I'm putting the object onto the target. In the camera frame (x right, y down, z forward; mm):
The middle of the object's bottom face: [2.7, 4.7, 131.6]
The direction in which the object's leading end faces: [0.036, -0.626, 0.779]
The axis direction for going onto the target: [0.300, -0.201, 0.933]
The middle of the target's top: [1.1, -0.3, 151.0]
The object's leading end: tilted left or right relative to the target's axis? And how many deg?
14° left

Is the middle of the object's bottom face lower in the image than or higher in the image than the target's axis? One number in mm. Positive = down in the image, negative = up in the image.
0.8

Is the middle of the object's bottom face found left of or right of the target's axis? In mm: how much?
7.5 mm right

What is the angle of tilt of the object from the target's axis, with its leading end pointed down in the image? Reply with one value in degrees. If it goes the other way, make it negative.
-27
